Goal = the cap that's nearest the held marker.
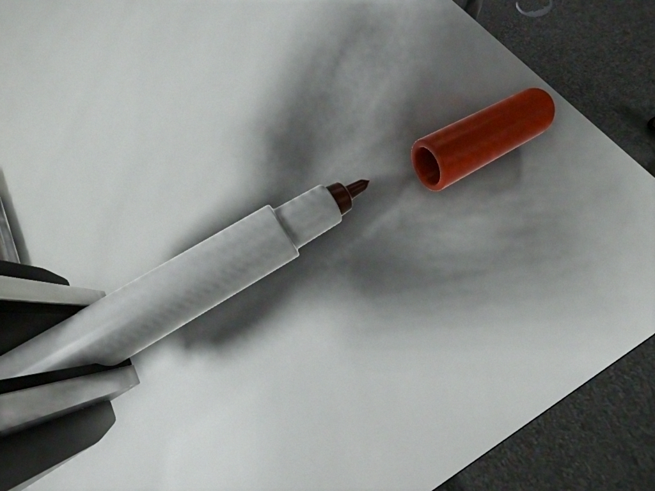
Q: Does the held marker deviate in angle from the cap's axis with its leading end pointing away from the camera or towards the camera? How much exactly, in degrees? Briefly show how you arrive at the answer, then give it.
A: Leading end at (369, 180)
50 mm back along its center line: (199, 279)
If it were straight, that would be at (202, 266)
The difference has a component of 10.5 px towards the camera
At about 1.98 px/mm, that's 10.5 / 1.98 = 5.3 mm
Its back end leans asin(5.3 / 50) = 6° that way, so its leading end points away from the camera
=> 6° away
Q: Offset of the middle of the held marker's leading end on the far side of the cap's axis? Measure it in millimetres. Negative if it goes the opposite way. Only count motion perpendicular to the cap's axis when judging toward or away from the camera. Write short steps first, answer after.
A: Leading end at (369, 180), cap at (426, 166)
Gap along the axis ≈ 19.4 mm
Pushed straight in, it lands at (434, 147)
Its miss has a component of 15.0 px towards the camera
Scale that way ≈ 1.92 px/mm
Offset = 15.0 / 1.92 = 7.8 mm
=> -7.8
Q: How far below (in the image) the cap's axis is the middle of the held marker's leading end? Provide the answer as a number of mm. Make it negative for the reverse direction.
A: -3.9
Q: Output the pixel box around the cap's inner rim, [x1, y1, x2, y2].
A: [414, 147, 439, 185]
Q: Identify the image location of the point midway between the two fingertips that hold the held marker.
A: (80, 356)
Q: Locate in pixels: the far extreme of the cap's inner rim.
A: (417, 170)
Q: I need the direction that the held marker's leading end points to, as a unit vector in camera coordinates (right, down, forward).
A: [0.85, -0.51, 0.11]
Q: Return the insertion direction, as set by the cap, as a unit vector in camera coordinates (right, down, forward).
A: [0.89, -0.46, 0.01]
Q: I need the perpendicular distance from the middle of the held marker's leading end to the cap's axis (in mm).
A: 8.7
